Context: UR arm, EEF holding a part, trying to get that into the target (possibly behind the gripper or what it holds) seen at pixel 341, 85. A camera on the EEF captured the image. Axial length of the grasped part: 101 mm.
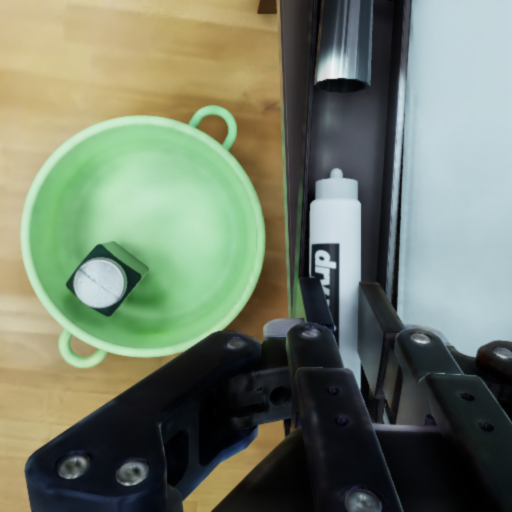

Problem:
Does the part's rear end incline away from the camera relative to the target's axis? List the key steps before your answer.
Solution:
If it were straight, the part would be seen about 84° from end-on
It's seen about 77° from end-on
Its rear end leans 84 - 77 = 7° toward the camera, so its leading end points away from the camera
Answer: no
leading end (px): (336,168)
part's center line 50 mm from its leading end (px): (335,312)
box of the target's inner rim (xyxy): [318, 79, 365, 91]
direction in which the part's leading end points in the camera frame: [0.02, -1.00, 0.05]
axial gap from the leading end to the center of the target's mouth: 27.4 mm
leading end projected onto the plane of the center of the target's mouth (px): (341,88)
